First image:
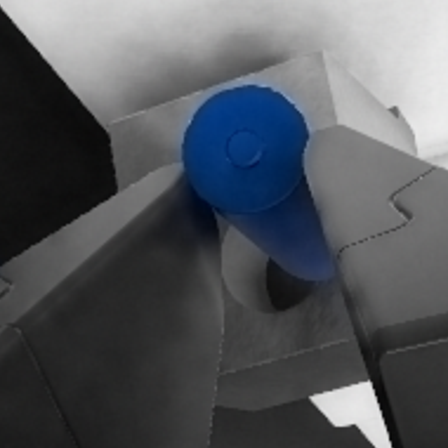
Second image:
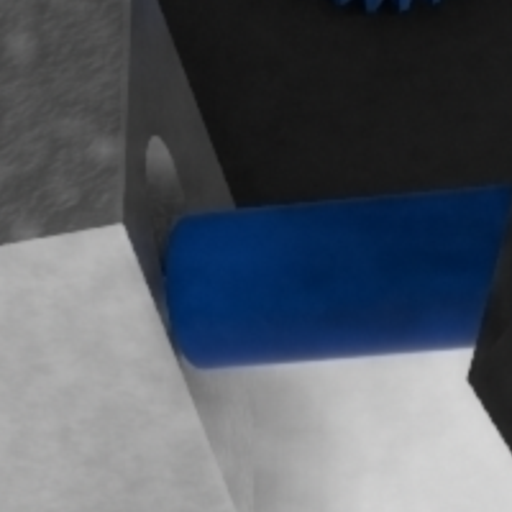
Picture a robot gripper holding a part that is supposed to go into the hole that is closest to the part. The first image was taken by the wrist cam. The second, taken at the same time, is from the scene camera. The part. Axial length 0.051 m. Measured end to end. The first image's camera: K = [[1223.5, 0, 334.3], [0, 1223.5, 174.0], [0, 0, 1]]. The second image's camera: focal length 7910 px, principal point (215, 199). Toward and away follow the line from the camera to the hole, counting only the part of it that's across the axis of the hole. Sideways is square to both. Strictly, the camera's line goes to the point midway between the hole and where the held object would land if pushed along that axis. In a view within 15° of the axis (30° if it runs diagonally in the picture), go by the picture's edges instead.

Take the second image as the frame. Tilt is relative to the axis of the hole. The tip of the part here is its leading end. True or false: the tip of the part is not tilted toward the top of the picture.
False
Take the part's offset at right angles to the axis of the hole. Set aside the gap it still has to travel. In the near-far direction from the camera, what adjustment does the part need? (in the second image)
Move it farther from the camera.
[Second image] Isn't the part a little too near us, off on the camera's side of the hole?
Yes
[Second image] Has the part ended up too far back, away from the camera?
No
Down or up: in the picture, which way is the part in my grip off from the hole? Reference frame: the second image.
down
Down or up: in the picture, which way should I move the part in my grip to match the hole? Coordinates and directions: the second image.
up
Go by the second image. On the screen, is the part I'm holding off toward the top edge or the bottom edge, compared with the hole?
bottom
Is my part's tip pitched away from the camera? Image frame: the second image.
Yes.
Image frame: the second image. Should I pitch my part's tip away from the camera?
No.
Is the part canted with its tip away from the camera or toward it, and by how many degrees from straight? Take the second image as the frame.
Tip away from the camera, 11°
